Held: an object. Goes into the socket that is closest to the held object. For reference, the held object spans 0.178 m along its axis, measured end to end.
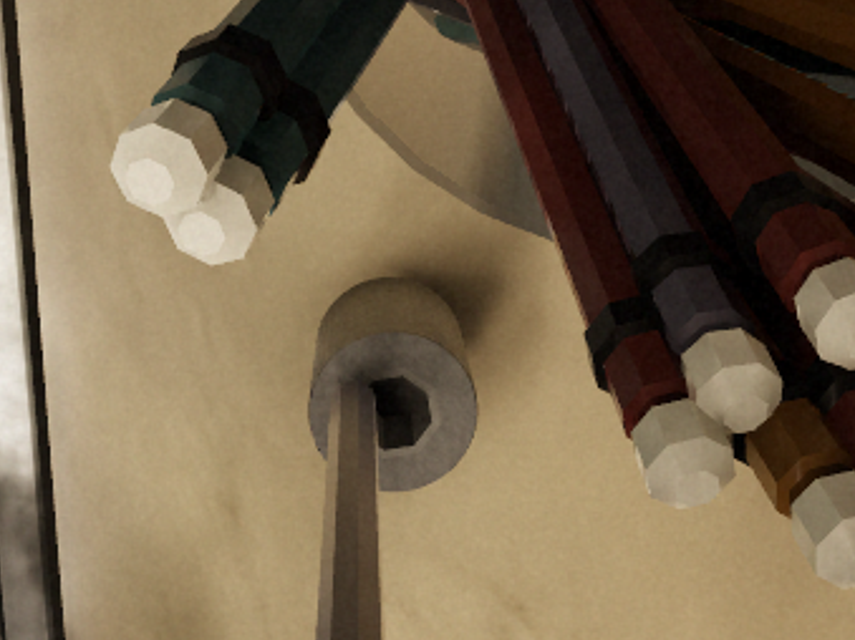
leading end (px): (353, 400)
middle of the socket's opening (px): (393, 413)
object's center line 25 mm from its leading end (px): (352, 449)
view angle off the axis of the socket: 17 deg
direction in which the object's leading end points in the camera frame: [0.00, -0.23, 0.97]
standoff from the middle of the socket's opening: 2.4 mm
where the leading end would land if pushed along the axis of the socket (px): (353, 395)
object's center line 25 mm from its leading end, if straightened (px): (352, 451)
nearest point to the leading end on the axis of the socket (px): (393, 418)
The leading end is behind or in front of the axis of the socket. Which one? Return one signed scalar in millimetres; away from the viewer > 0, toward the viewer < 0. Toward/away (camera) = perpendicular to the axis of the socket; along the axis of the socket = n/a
-3.0
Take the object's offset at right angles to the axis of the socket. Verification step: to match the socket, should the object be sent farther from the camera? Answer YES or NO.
YES
